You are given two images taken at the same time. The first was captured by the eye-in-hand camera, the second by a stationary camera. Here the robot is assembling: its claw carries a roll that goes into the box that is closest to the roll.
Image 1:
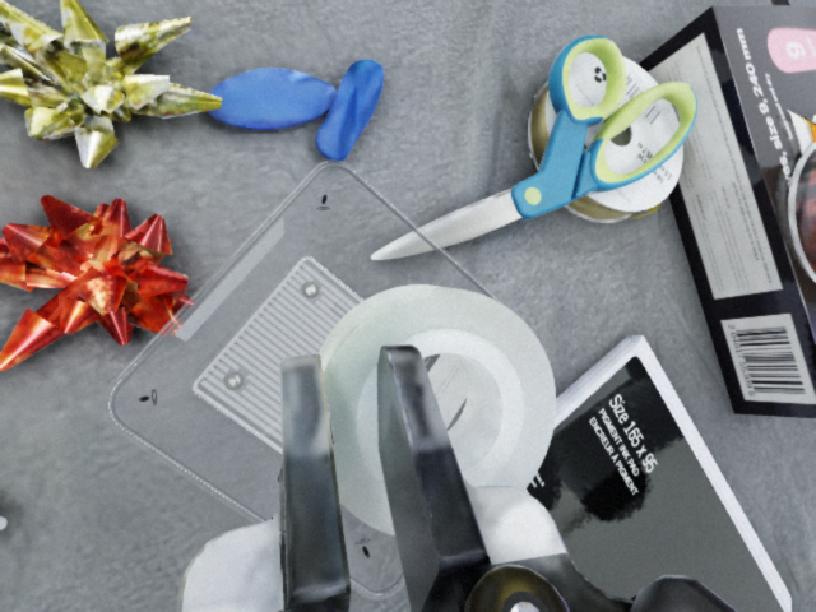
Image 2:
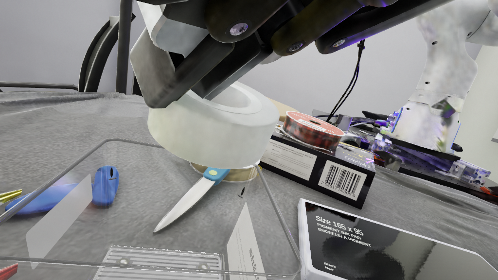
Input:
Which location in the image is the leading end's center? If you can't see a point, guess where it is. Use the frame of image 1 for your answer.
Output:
(417, 391)
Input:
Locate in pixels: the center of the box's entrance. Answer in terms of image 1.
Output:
(360, 370)
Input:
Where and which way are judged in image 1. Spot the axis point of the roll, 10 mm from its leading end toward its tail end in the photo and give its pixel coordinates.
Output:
(429, 403)
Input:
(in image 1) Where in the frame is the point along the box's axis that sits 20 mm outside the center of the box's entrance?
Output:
(378, 370)
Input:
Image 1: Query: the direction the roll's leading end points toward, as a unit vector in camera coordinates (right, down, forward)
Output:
[-0.25, -0.09, 0.96]
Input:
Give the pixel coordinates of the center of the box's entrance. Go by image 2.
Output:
(178, 185)
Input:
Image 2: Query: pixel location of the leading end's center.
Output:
(209, 131)
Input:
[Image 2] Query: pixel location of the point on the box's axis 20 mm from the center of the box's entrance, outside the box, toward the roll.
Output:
(186, 146)
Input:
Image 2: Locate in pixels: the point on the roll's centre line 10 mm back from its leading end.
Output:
(215, 112)
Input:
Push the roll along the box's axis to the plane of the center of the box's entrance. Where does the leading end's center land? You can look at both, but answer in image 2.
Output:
(197, 187)
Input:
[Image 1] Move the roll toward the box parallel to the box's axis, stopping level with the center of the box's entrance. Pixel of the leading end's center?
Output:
(383, 386)
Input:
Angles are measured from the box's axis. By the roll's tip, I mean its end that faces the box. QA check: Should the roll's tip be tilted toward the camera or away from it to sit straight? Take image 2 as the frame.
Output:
The tip should be tilted 12.9° toward the camera.
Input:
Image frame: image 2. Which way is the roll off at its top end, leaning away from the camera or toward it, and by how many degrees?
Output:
Toward the camera, 12.9°
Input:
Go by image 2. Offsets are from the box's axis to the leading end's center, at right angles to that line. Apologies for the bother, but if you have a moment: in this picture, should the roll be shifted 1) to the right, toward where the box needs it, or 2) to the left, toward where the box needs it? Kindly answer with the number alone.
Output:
2
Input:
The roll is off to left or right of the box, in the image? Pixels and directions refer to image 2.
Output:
Right
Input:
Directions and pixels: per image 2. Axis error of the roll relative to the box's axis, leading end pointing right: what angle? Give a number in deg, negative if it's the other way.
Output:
-3.5
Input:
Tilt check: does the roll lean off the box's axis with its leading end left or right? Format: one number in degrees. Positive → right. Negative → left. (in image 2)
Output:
-3.5
